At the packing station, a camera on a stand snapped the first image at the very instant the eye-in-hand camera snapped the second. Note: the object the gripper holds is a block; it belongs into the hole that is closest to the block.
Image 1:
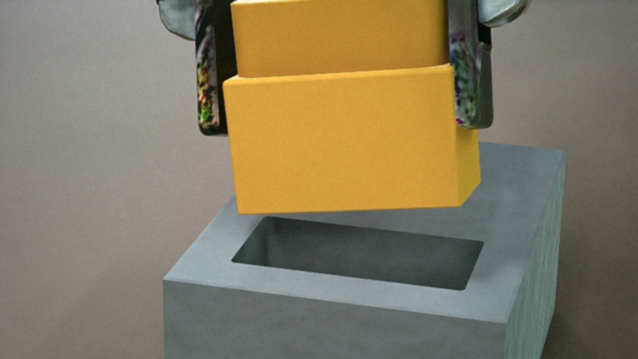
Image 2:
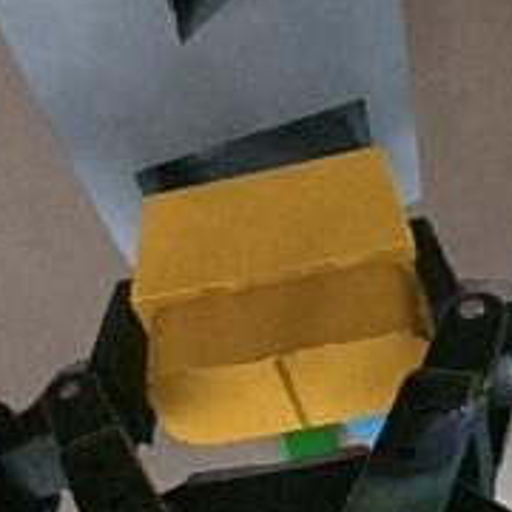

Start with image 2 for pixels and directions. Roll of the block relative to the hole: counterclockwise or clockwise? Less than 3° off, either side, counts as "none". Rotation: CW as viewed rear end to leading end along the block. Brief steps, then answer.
Across its leading end, its midline runs from (163, 241) to (390, 192)
Matched to the hole, that would run from (164, 241) to (390, 191)
So it's rolled about 0°
=> none
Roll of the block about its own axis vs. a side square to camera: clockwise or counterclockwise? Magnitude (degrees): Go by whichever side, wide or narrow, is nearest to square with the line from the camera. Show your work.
Across its leading end, its midline runs from (163, 241) to (390, 192)
Square to the camera, that would run from (158, 226) to (391, 207)
So it's rolled about 10° counterclockwise
=> counterclockwise, 10°
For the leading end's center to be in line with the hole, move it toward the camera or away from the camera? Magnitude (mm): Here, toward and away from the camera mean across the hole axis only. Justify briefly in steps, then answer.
Image 2: leading end at (275, 217), hole at (262, 179)
Image 1: leading end at (360, 198), hole at (359, 251)
Let g be the gap along the axis, d the offset away from image 2's camera, and s the offset to the right in image 2
s ≈ -0.1 mm
In image 2 it looks 10.7 mm out along the axis: 0.7 g + 0.71 d = 10.7
In image 1 it looks 14.6 mm out along the axis: 0.91 g - 0.4 d - 0.09 s = 14.6
Solving: g = 15.8 mm, d = -0.5 mm
=> away, 0.5 mm
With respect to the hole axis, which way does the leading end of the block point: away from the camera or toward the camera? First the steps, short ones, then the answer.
If it were straight, the block would be seen about 48° from end-on
It's seen about 40° from end-on
Its rear end leans 48 - 40 = 8° toward the camera, so its leading end points away from the camera
=> away
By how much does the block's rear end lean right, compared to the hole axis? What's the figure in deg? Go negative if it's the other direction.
-9
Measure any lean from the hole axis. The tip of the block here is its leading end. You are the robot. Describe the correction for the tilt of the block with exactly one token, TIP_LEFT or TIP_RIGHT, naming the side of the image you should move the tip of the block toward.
TIP_LEFT
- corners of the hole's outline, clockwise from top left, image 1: (264, 215), (485, 241), (464, 291), (229, 262)
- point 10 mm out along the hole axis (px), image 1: (360, 218)
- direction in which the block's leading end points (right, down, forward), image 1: [0.10, 0.98, 0.19]
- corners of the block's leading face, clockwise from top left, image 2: (143, 196), (382, 144), (398, 235), (182, 281)
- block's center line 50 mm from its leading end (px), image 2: (290, 369)
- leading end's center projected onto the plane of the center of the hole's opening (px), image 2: (262, 177)
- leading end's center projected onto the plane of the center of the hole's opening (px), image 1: (359, 250)
